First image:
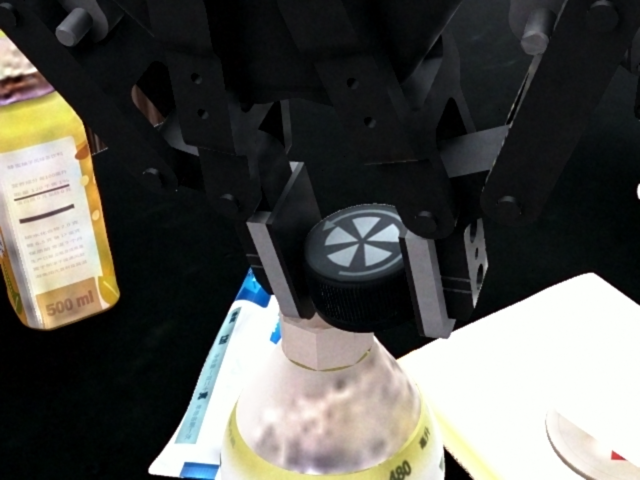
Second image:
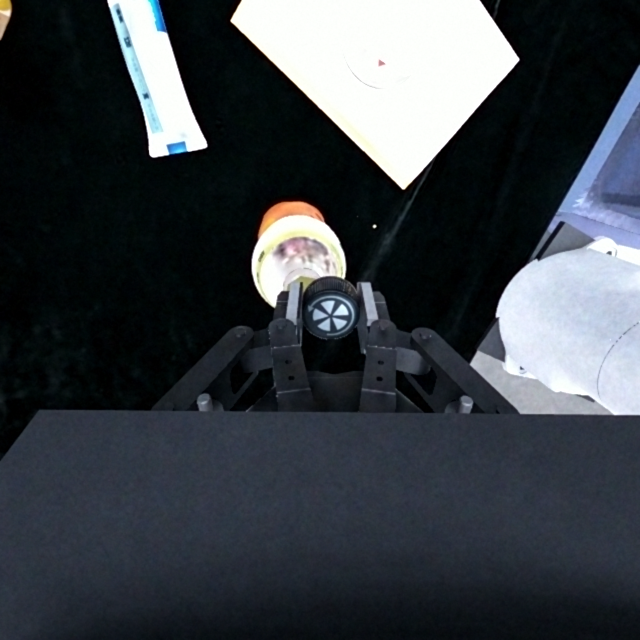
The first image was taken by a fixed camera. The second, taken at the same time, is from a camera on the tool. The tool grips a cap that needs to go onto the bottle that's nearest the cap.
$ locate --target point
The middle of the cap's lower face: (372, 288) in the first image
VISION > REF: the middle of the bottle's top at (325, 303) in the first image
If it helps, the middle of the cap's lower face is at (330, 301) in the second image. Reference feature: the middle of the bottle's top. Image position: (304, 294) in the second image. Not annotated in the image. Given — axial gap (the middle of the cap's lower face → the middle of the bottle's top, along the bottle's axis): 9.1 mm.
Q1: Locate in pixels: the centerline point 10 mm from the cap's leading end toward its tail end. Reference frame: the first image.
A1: (366, 259)

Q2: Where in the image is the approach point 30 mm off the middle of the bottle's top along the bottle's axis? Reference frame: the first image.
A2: (321, 207)

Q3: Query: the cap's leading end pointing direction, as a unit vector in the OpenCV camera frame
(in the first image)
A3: [0.20, 0.75, 0.63]

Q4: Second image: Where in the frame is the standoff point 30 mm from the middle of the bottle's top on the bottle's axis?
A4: (308, 313)

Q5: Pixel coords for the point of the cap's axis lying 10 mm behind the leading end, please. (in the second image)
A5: (330, 310)

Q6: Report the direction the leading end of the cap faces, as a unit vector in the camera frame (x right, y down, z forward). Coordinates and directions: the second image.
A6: [0.01, -0.54, 0.84]

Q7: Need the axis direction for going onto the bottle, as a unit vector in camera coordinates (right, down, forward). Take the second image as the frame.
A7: [-0.10, -0.39, 0.92]

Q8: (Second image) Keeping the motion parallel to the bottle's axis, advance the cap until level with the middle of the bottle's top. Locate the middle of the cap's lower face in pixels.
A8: (328, 295)

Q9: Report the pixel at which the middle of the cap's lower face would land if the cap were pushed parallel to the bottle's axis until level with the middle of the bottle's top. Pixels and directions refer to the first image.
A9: (372, 316)

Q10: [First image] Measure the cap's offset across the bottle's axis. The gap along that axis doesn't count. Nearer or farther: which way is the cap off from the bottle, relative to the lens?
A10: Nearer

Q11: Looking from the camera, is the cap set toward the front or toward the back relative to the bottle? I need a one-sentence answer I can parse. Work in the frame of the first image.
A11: It is set toward the front.

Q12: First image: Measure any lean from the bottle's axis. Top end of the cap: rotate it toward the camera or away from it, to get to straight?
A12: Away

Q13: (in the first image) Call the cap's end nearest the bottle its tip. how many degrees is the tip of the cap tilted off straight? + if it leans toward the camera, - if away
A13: -7°

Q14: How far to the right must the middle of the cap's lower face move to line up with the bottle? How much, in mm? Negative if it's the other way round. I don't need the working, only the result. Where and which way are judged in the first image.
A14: -13

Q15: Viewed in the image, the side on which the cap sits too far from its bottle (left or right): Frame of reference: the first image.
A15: Right

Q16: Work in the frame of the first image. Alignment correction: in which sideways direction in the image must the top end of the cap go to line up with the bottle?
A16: Right

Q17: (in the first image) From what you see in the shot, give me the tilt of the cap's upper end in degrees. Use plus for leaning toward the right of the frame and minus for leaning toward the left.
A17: -9°

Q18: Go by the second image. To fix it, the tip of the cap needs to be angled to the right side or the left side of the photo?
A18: It needs to be angled to the left side.

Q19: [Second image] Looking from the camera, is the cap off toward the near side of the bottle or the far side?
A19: Far side

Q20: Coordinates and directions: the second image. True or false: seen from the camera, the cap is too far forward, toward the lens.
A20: False
